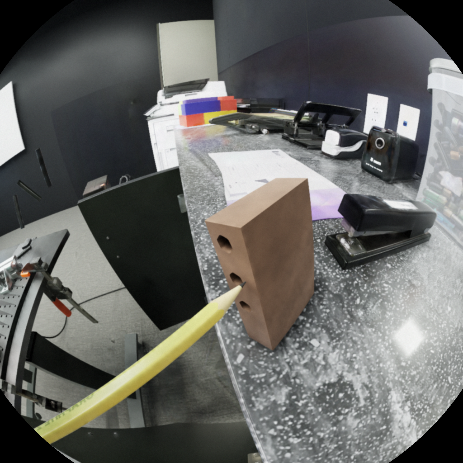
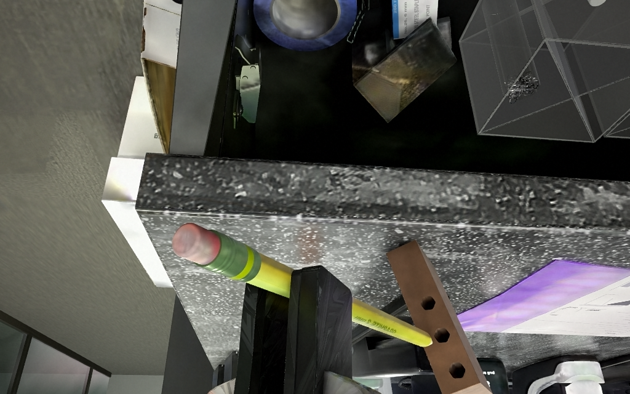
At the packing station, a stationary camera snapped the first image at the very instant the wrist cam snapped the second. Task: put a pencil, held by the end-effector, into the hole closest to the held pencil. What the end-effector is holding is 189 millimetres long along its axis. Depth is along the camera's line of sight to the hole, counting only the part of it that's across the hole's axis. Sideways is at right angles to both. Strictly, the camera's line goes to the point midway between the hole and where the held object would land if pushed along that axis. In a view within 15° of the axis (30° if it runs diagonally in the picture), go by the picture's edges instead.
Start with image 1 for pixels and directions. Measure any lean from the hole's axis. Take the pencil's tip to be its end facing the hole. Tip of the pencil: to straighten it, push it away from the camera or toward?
Toward
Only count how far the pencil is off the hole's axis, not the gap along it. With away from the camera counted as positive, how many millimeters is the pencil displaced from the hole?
-5 mm
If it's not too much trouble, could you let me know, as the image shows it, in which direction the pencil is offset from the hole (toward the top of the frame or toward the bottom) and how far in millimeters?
Toward the bottom of the frame, 3 mm
